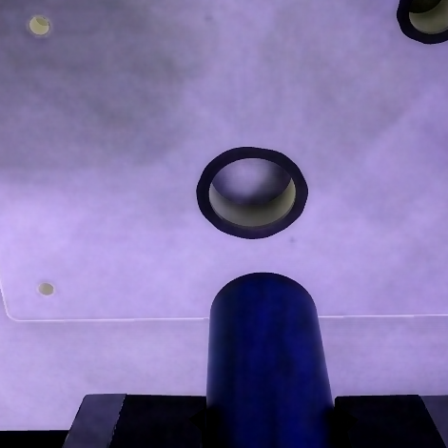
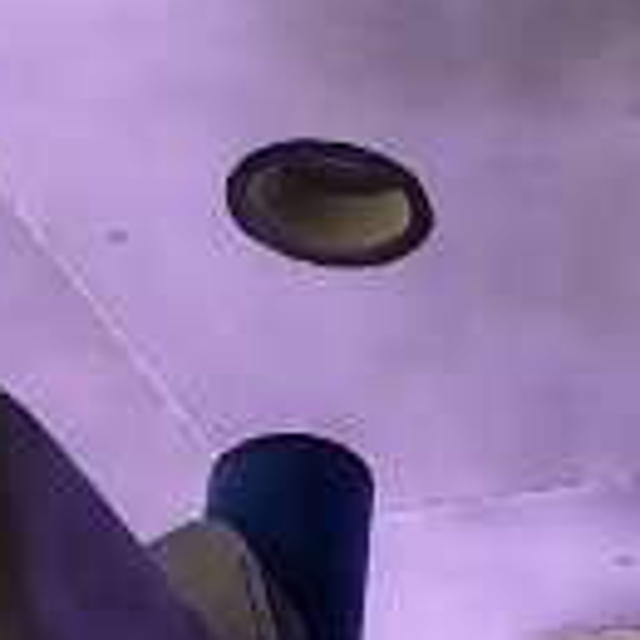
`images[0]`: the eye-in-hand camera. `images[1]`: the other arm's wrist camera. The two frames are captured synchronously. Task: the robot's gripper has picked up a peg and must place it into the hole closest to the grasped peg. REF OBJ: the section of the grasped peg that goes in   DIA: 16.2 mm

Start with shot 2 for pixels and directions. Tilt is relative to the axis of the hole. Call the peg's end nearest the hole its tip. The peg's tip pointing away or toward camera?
away
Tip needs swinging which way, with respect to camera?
Toward the camera.
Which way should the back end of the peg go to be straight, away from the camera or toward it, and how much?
Away from the camera, 5 degrees.
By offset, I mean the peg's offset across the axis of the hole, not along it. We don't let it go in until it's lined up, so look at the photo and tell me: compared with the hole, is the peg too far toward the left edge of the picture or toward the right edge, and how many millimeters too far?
Toward the right edge, 2.7 mm
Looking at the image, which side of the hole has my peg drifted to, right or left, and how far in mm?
Right, 2.7 mm
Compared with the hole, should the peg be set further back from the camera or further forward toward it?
Further back
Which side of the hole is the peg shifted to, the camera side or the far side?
The camera side, 1.3 mm.
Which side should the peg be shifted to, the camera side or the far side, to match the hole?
The far side, 1.3 mm.
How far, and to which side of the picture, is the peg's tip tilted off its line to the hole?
6° to the left
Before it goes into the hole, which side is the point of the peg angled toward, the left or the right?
It's angled toward the left.
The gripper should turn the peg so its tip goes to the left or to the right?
So the tip goes to the right.
